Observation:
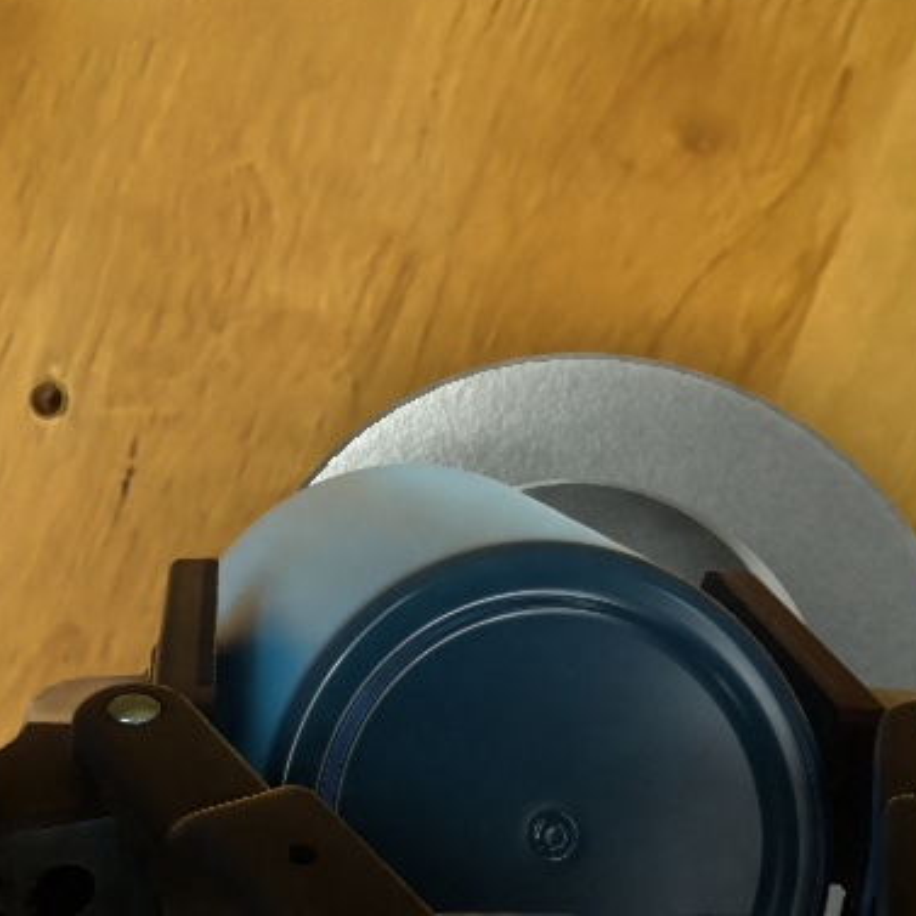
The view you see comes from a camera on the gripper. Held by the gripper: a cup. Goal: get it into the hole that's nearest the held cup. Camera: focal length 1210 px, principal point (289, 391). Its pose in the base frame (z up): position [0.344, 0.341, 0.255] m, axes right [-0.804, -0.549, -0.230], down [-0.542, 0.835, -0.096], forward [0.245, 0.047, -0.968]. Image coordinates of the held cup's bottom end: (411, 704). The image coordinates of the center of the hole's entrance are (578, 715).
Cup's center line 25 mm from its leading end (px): (440, 730)
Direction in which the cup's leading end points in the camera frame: [-0.06, 0.11, 0.99]
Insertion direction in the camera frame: [0.23, 0.10, 0.97]
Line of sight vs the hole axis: 9°
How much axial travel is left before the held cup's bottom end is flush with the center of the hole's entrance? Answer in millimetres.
Unclear when looking along the axis: roughly 13 to 36 mm. A look from the side would settle it.
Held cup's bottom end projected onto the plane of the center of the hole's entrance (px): (423, 690)
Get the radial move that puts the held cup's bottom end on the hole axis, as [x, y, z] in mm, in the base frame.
[-23.4, -12.0, 0.0]
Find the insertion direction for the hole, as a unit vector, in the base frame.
[0.00, 0.00, -1.00]
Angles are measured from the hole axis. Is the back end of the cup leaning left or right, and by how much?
Right, 17°
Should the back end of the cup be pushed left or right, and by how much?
Left, 17°
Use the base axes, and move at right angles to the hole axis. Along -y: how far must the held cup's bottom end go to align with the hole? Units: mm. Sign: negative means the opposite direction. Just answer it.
12
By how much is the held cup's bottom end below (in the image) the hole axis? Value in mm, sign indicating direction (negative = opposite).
-3
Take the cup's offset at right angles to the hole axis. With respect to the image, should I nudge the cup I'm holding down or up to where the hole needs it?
down
